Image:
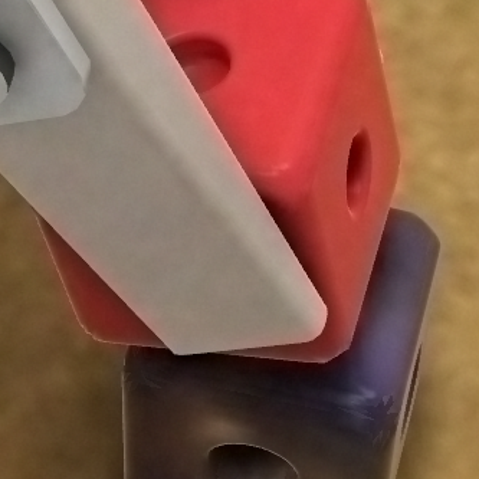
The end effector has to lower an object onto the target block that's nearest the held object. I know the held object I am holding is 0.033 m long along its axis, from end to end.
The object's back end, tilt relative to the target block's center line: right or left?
left
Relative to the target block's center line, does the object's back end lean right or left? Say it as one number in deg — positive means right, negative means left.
-12
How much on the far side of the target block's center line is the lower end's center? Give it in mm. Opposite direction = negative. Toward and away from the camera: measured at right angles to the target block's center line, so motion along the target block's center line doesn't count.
-0.2
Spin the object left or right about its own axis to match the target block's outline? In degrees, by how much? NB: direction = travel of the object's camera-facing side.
right, 1°
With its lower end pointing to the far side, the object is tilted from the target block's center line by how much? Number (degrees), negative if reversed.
-1
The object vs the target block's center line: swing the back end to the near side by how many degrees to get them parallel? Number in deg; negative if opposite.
+1
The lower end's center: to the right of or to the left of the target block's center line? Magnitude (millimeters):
left, 5.0 mm
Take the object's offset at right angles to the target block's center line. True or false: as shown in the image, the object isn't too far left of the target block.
False
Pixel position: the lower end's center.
[247, 252]
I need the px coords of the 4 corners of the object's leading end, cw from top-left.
[157, 141], [406, 161], [346, 373], [83, 347]
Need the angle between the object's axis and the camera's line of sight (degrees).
41°
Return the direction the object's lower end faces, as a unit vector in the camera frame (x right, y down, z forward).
[0.13, 0.59, 0.80]
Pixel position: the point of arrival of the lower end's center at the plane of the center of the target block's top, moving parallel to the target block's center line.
[246, 284]
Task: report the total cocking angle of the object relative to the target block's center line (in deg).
13°
